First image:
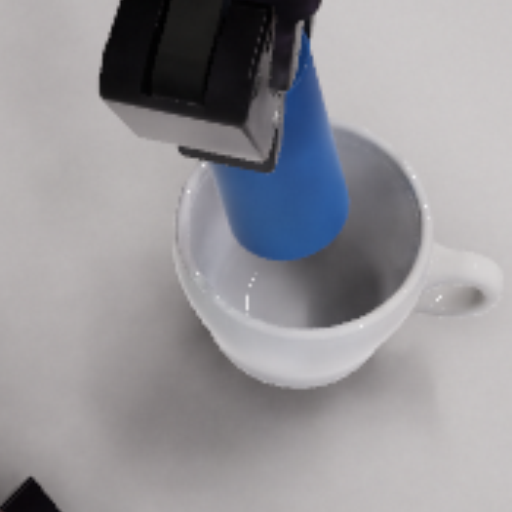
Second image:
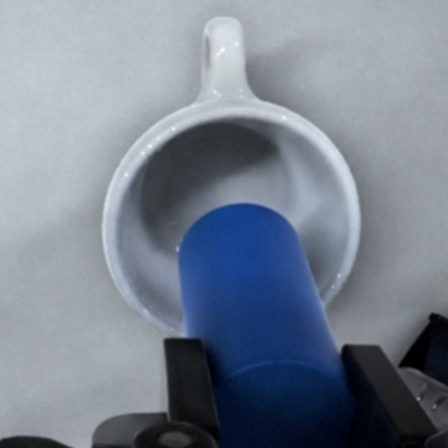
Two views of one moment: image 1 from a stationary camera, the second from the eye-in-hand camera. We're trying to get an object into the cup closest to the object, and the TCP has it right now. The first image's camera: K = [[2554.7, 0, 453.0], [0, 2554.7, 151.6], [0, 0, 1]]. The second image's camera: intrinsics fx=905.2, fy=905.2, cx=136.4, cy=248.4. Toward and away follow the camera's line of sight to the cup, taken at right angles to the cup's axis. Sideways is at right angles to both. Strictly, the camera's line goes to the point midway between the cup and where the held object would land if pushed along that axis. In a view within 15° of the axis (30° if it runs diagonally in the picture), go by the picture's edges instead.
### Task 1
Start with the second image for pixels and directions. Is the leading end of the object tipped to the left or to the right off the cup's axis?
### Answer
Right
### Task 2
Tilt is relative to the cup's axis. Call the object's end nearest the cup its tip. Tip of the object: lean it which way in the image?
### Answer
Left
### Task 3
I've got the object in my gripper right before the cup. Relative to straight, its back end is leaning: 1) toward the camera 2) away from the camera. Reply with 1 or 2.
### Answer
2
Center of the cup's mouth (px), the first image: (304, 223)
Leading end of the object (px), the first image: (288, 209)
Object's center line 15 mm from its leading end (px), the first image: (278, 174)
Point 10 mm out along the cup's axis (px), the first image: (305, 202)
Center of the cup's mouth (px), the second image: (234, 235)
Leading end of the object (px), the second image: (239, 257)
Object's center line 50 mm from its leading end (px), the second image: (268, 389)
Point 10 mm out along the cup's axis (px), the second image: (241, 247)
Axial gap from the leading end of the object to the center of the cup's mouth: 0.6 cm
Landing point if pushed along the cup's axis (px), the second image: (235, 250)
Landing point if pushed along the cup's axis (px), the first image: (287, 221)
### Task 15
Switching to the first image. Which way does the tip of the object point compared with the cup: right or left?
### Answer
Right
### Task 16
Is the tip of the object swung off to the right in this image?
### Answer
Yes.
